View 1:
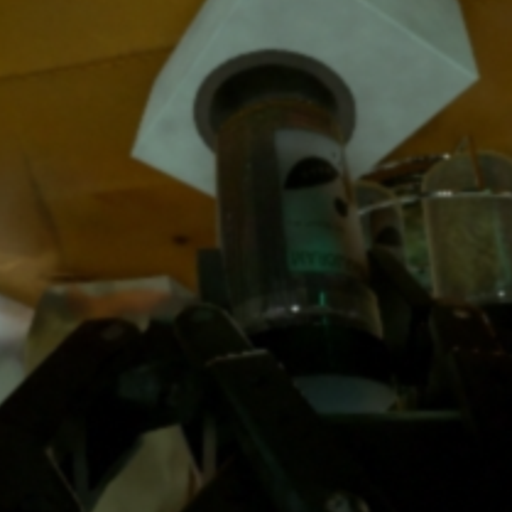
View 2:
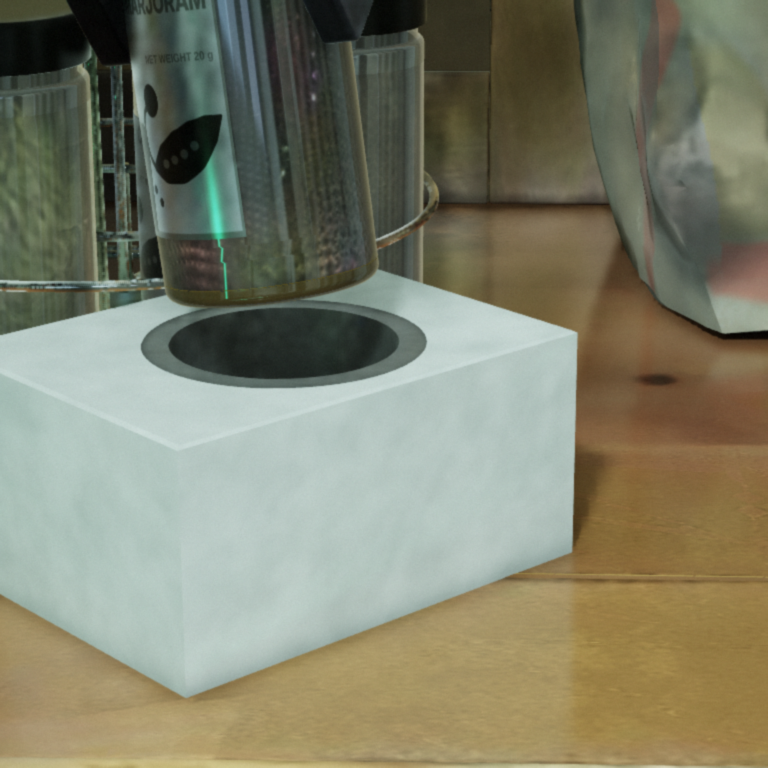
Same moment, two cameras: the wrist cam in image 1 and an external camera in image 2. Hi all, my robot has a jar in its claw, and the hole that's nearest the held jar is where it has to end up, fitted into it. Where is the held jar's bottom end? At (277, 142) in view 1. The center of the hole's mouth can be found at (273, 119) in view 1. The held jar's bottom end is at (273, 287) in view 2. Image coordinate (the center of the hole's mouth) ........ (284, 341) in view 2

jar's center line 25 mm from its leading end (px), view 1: (283, 199)
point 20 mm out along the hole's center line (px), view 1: (269, 158)
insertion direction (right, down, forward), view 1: [0.12, -0.75, 0.65]
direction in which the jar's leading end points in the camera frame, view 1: [-0.03, -0.80, 0.60]
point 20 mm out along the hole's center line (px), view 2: (282, 247)
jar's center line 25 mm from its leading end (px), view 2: (257, 165)
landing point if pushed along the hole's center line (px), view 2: (274, 340)
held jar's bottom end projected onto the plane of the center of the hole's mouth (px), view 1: (279, 120)

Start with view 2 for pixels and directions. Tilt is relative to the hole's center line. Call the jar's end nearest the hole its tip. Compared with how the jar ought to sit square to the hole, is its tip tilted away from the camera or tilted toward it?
Toward it

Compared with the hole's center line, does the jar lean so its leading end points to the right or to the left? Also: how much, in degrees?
6° right

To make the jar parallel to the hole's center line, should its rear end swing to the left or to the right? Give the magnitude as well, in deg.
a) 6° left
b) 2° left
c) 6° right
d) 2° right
c

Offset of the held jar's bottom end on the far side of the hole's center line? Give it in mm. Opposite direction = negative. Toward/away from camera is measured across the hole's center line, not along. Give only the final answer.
1.0

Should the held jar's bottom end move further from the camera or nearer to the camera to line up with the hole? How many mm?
1.0 mm nearer

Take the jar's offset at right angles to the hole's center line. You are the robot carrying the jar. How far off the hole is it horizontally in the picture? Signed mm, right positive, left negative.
-1.9 mm

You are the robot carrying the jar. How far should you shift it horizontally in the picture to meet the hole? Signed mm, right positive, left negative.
+1.9 mm
